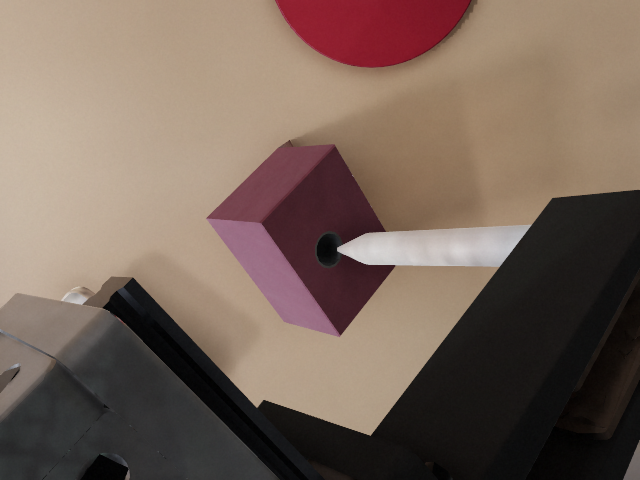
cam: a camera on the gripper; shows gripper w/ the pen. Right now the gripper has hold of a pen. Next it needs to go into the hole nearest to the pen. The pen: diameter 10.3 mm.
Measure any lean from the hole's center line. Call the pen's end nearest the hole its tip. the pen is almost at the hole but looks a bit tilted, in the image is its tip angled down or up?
its tip is angled down.
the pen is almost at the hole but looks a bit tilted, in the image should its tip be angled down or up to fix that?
its tip should be angled up.
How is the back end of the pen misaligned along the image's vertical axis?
Tilted up
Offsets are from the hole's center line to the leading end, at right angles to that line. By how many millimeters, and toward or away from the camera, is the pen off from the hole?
3.1 mm away from the camera.
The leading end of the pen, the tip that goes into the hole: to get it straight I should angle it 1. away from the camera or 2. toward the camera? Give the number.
2
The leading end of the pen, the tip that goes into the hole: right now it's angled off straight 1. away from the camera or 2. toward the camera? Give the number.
1
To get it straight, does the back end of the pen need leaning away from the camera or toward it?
Away from the camera
